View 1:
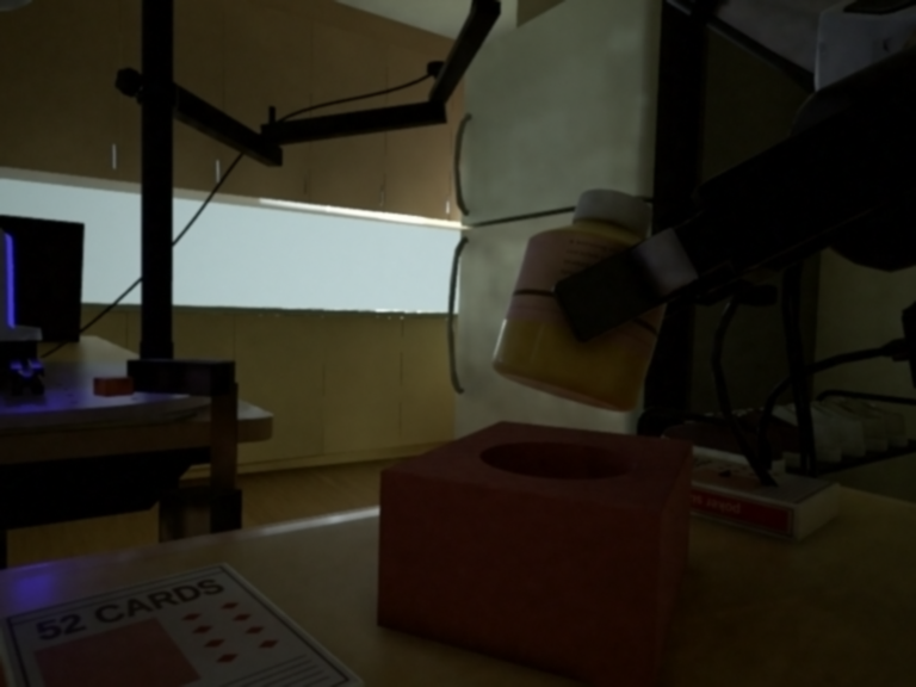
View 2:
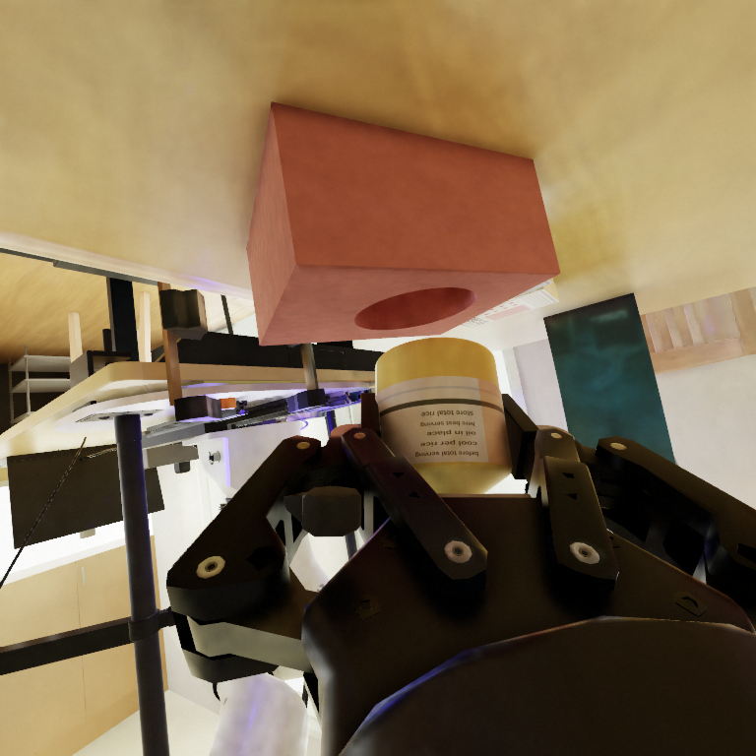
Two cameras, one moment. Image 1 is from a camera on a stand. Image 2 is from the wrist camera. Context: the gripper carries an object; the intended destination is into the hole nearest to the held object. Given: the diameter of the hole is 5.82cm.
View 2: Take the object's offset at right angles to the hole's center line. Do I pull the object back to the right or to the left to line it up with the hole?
left

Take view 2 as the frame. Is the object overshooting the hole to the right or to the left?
right

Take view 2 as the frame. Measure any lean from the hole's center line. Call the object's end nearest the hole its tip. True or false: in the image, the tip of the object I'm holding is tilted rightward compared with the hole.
True

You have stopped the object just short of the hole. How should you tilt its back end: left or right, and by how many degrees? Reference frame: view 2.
Right, 6°

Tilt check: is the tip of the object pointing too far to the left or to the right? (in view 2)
right

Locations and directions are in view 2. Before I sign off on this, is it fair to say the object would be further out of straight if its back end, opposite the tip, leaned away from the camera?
No

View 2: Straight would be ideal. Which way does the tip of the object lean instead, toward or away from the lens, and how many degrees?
Away from the lens, 17°

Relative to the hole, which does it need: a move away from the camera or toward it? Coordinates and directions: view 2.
toward
